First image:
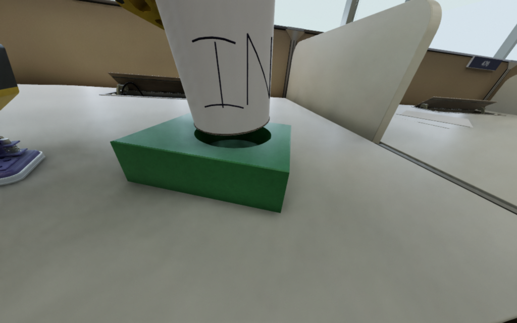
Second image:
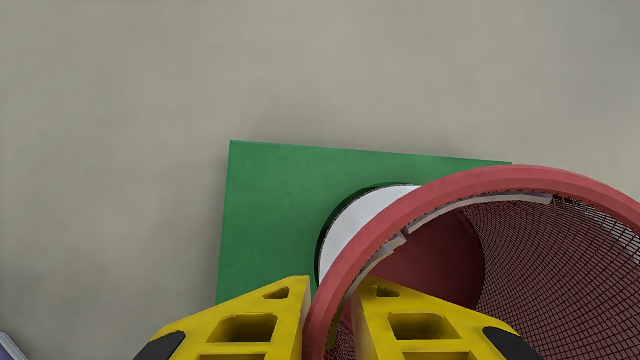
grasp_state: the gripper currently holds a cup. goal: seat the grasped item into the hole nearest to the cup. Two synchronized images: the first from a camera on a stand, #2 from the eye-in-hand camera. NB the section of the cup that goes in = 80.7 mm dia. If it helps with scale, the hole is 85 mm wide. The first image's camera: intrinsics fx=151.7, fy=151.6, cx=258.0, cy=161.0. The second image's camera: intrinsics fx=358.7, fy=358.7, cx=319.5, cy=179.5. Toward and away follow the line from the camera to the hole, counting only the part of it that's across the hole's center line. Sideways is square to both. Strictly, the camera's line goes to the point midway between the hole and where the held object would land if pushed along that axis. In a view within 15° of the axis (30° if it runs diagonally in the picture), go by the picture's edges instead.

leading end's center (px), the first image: (232, 119)
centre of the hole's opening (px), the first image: (234, 131)
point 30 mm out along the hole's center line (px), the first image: (234, 104)
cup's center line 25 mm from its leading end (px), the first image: (229, 95)
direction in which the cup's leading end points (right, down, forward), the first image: [0.02, 0.80, 0.60]
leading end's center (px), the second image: (401, 267)
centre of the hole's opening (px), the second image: (395, 263)
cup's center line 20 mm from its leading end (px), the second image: (413, 279)
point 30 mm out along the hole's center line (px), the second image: (417, 272)
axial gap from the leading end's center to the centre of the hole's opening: 13.5 mm
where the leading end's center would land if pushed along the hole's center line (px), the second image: (393, 264)
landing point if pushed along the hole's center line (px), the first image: (233, 131)

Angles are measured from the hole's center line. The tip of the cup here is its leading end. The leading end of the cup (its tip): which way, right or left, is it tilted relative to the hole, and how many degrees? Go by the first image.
Right, 6.3°

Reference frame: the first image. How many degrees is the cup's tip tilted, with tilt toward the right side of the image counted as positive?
6.3°

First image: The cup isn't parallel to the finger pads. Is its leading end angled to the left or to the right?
left

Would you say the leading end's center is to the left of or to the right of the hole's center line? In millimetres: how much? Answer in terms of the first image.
1.4 mm left

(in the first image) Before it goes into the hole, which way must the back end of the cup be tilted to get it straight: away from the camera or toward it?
The back end must be tilted 5.3° away from the camera.

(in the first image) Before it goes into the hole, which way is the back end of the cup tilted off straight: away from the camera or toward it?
The back end is tilted 5.3° toward the camera.
